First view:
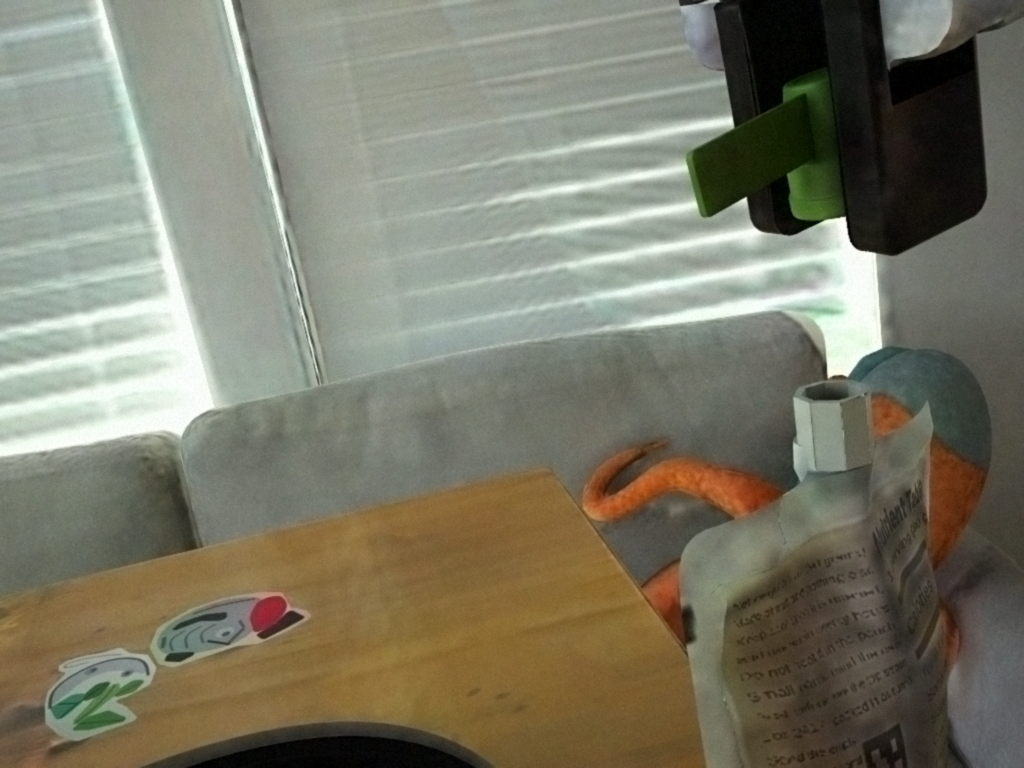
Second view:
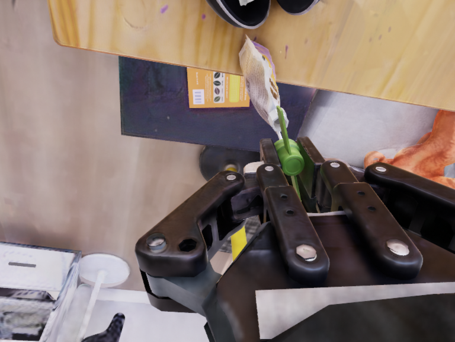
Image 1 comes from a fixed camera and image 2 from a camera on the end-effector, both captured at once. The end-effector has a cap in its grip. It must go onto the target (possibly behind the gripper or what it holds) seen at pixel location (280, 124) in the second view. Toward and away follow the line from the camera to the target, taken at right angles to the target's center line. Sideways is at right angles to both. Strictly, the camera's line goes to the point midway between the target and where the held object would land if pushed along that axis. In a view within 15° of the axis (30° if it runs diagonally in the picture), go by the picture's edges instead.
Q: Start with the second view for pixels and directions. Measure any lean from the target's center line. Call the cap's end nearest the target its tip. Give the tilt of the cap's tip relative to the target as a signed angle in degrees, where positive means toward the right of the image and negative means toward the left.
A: -4.7°
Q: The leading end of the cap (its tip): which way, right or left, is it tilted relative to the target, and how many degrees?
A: Left, 4.7°
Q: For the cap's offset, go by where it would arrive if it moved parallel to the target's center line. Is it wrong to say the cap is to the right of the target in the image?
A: Yes
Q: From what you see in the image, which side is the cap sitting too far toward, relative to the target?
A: The left
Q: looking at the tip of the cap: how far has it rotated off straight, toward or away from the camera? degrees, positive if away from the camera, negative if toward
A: +8.0°
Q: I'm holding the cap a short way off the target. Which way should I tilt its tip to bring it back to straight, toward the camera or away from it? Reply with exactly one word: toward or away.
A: toward
